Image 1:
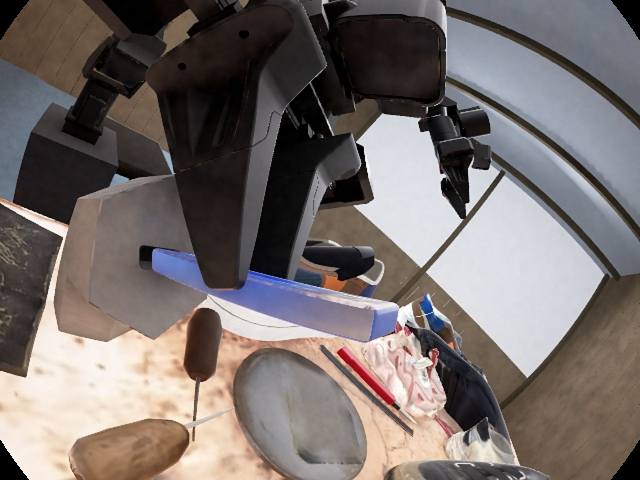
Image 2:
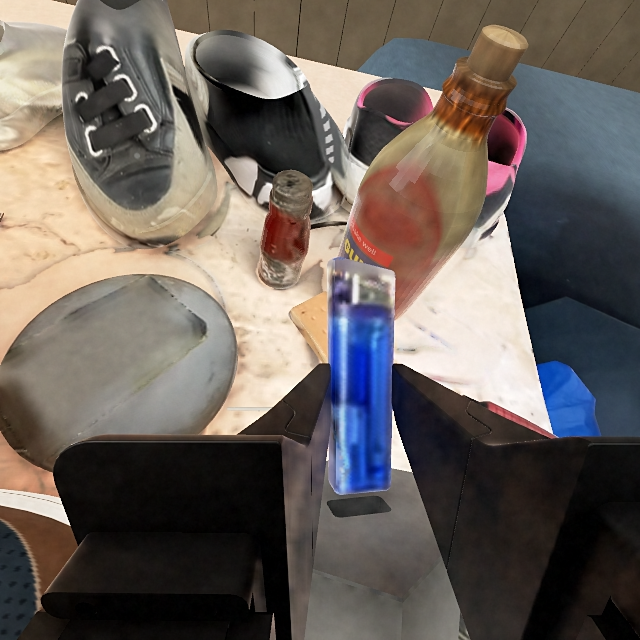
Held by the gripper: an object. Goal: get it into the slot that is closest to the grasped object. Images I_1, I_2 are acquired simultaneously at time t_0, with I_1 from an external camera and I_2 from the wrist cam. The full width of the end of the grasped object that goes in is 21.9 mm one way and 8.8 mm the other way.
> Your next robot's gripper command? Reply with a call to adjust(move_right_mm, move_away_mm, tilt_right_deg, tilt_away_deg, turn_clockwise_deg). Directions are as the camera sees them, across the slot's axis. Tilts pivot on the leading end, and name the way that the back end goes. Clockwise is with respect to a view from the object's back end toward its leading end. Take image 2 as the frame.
adjust(0.0, 0.5, 2, 0, -2)
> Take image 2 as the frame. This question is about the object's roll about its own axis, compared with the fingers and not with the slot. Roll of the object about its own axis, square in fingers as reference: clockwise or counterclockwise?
Counterclockwise
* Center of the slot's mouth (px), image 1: (161, 259)
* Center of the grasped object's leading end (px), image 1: (171, 261)
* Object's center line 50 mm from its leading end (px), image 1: (278, 295)
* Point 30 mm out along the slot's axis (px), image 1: (208, 275)
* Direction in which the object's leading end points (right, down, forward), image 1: [-0.92, -0.14, 0.37]
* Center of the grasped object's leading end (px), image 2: (359, 487)
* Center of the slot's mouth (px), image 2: (358, 506)
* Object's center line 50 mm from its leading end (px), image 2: (360, 351)
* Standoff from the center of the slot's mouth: 7.4 mm
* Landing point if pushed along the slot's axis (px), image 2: (358, 506)
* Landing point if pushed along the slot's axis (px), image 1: (161, 258)
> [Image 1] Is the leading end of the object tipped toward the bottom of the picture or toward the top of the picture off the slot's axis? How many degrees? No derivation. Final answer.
Up, 0.4°
